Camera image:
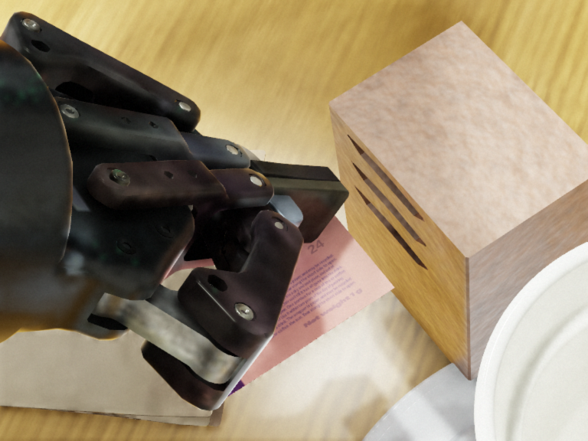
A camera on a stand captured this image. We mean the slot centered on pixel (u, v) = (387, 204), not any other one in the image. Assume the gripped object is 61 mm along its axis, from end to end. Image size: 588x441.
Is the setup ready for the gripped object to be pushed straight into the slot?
No. Tilt the gripped object's back end 4° toward the viewer, pivoting on its leading end. Move the gripped object 0.62 cm toward the top of the picture. Then push it straight in.
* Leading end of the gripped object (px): [360, 245]
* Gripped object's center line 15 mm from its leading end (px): [319, 273]
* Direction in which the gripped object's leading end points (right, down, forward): [0.82, -0.55, 0.14]
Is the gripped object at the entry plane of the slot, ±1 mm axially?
No
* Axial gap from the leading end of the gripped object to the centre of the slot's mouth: 1.44 cm
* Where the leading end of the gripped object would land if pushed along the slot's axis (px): [399, 220]
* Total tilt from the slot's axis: 5°
